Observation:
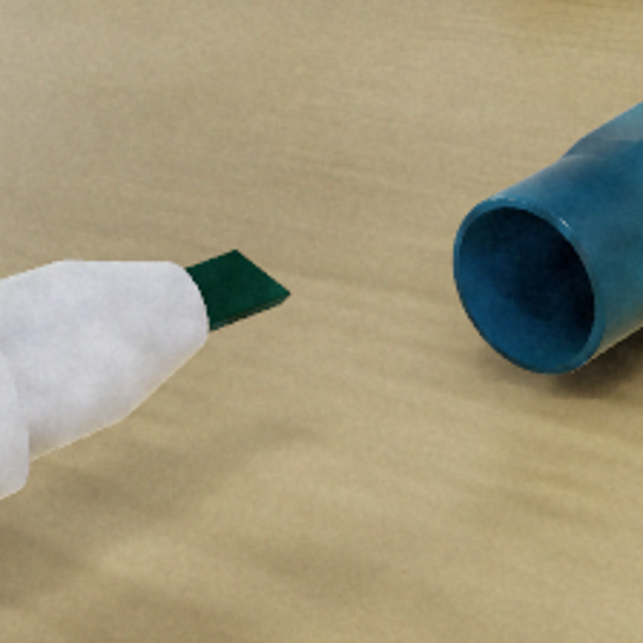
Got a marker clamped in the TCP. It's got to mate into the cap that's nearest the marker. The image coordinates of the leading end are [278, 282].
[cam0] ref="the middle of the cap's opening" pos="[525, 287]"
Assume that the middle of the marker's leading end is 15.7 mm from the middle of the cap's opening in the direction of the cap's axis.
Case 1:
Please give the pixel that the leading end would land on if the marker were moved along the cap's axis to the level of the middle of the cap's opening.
[414, 210]
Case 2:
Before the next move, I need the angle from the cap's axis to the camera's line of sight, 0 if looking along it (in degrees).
45
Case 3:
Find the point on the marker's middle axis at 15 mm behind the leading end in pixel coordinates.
[100, 350]
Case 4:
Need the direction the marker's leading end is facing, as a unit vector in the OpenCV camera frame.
[0.81, -0.33, 0.47]
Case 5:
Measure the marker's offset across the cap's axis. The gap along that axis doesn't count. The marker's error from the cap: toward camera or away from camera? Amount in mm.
Away from camera, 6.5 mm.
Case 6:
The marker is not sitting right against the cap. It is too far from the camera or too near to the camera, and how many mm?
Too far from the camera, by 6.5 mm.
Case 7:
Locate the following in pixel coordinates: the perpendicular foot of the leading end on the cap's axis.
[391, 366]
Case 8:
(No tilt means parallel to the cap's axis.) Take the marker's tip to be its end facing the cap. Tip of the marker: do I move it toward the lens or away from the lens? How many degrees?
Away from the lens, 12°
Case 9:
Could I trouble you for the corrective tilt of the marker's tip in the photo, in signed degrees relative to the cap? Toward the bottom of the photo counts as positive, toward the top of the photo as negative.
-6°
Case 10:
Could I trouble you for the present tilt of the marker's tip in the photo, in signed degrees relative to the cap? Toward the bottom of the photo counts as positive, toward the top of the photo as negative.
+6°
